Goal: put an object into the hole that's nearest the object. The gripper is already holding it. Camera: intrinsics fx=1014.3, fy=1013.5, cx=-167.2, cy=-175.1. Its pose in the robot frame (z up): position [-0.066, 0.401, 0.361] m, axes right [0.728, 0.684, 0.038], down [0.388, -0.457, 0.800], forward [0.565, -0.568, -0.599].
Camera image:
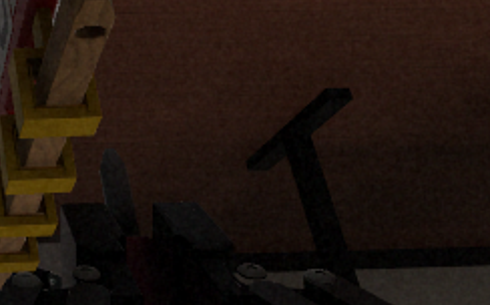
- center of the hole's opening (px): (89, 32)
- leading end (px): (109, 149)
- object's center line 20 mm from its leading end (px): (128, 252)
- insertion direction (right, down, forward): [-0.04, -0.80, 0.60]
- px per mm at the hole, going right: 4.8
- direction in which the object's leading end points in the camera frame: [0.00, -0.75, 0.67]
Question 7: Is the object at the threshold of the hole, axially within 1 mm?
no
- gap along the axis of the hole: 25 mm
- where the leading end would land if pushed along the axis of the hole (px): (85, 32)
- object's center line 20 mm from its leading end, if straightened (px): (130, 255)
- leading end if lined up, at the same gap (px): (113, 149)
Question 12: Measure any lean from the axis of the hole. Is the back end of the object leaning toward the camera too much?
Yes
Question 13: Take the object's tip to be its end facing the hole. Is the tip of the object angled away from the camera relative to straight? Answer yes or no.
yes
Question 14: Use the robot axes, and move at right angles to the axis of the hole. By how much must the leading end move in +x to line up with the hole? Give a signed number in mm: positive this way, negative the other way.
+1
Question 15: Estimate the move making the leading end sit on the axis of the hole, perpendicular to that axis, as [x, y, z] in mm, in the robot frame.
[0.6, 0.6, 0.0]
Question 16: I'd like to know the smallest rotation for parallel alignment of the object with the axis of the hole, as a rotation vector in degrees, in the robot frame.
[2, 5, 0]
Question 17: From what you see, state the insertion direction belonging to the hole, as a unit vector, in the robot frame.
[0.00, 0.00, -1.00]
